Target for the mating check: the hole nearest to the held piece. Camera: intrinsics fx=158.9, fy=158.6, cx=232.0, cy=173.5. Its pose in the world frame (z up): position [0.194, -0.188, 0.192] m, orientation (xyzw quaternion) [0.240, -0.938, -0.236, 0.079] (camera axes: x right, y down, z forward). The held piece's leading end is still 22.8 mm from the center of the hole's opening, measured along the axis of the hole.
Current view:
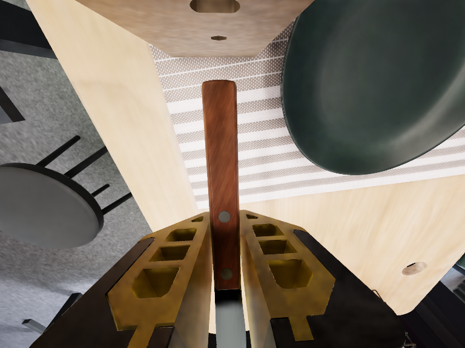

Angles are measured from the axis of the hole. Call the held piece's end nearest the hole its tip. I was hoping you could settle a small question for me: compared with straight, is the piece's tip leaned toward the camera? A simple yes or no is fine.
No

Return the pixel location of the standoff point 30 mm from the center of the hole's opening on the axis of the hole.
[219, 100]

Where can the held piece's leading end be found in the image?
[218, 81]

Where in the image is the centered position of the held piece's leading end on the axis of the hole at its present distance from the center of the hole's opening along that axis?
[218, 81]

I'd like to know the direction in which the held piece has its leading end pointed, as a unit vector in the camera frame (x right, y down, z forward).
[-0.04, -1.00, -0.03]

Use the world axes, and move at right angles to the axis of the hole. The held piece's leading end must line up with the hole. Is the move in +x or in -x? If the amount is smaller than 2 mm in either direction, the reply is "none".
none

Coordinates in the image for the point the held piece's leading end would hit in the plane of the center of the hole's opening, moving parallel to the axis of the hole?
[216, 16]

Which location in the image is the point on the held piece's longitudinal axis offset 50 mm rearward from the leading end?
[223, 187]

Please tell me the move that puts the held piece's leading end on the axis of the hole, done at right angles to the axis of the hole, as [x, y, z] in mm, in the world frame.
[-0.1, -0.1, 8.7]

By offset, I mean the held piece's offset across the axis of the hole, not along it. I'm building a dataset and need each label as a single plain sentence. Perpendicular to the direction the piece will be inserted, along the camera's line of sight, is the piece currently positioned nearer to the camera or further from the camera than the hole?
It is positioned further from the camera.

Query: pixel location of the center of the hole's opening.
[215, 6]

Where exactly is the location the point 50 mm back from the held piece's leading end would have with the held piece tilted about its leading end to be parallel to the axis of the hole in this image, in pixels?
[222, 174]

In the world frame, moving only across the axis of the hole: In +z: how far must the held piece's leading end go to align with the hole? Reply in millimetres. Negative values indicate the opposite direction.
8.7
